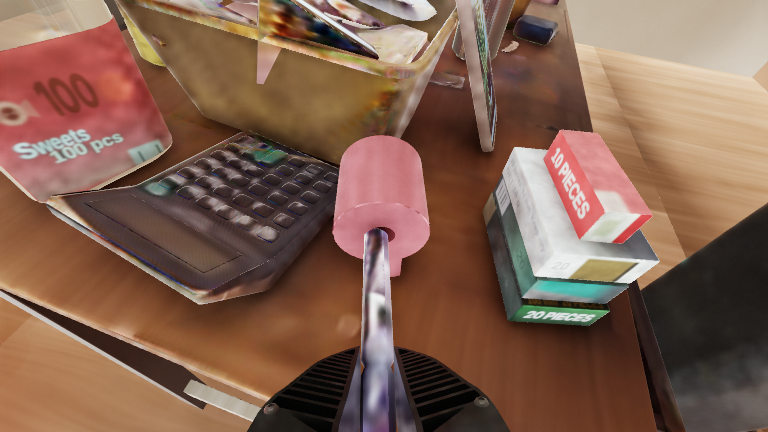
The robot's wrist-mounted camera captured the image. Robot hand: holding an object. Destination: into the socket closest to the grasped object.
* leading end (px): [376, 233]
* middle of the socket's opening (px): [381, 235]
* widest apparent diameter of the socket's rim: 28 px
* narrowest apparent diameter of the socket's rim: 17 px
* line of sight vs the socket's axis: 53°
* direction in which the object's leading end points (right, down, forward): [-0.02, -0.75, 0.66]
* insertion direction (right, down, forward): [-0.01, -0.76, 0.65]
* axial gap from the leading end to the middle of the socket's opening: 1.8 mm
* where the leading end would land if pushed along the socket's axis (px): [376, 230]
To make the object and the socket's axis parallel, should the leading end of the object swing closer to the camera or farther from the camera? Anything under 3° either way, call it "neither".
neither
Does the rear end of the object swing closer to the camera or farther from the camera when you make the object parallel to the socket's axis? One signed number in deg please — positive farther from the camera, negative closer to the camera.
1
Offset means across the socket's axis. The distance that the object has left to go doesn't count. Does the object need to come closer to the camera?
No.
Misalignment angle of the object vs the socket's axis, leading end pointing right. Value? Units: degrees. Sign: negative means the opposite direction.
-1
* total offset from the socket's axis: 5.4 mm
